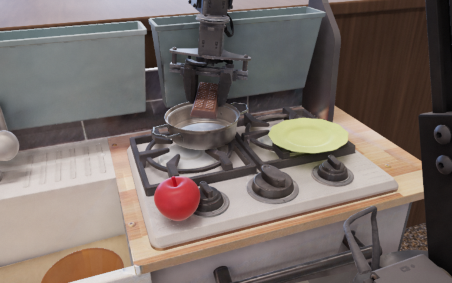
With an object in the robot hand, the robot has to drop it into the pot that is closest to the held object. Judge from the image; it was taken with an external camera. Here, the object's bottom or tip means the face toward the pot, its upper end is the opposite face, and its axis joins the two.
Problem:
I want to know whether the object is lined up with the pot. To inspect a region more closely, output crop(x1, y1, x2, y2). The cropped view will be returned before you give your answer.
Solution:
crop(130, 30, 290, 190)
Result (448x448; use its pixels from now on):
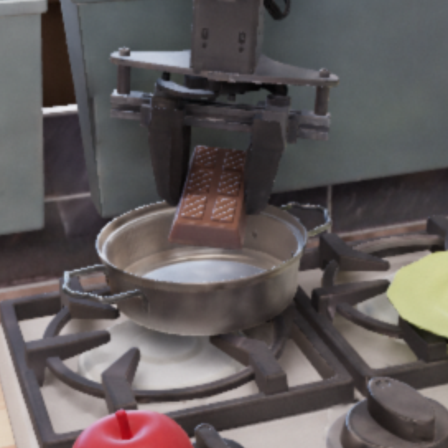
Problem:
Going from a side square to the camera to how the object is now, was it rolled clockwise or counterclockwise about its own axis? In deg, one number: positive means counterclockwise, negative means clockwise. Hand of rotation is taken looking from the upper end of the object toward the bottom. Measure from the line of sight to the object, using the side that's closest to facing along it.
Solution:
-6
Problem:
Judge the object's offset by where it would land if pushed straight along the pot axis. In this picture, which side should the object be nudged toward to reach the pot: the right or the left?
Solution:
It should be nudged toward the left.
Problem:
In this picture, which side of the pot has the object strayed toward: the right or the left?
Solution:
It has strayed toward the right.
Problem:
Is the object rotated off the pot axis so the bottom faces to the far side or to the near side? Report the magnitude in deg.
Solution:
13° to the far side
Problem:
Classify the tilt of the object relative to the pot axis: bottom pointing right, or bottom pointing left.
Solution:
Left
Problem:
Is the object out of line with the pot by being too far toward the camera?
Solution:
No
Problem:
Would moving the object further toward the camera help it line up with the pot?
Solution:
Yes
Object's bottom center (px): (214, 203)
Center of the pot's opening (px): (202, 237)
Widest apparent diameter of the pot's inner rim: 205 px
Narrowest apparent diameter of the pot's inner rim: 84 px
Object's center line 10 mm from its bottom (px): (215, 186)
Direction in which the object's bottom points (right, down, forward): [-0.06, 0.75, 0.65]
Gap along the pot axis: 12.6 mm
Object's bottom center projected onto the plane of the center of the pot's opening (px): (215, 228)
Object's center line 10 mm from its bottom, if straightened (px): (214, 183)
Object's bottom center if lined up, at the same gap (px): (201, 212)
